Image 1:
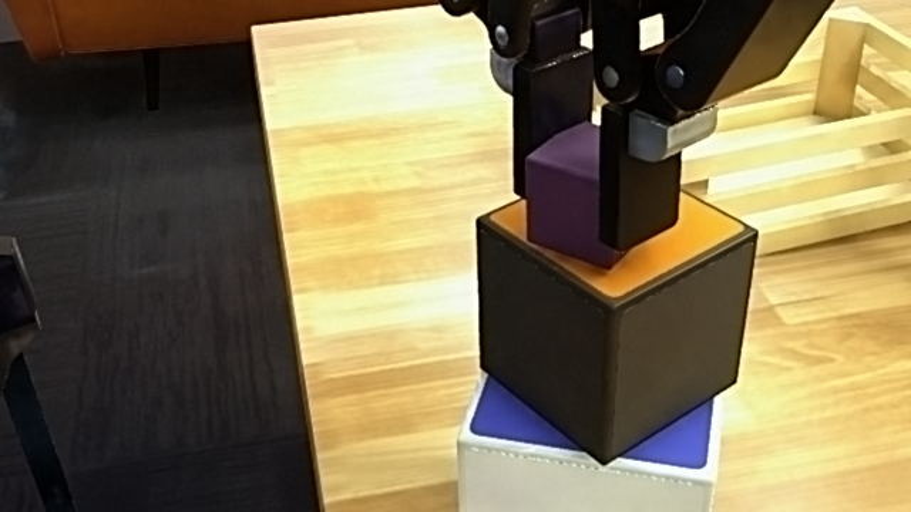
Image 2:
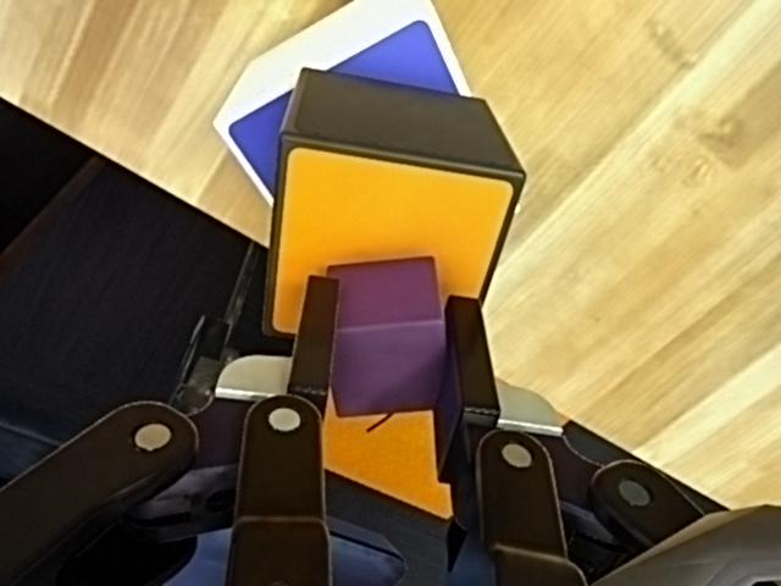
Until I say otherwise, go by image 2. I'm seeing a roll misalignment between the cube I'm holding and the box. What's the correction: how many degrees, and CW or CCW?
16° CW

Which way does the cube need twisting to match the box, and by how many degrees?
Clockwise, 16°

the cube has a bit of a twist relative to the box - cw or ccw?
ccw

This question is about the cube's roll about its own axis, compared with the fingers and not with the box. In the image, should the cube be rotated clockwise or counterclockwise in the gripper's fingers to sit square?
clockwise

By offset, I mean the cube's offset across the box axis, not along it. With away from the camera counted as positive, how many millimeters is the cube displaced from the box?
10.6 mm

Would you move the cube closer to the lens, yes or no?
Yes

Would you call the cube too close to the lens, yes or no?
No
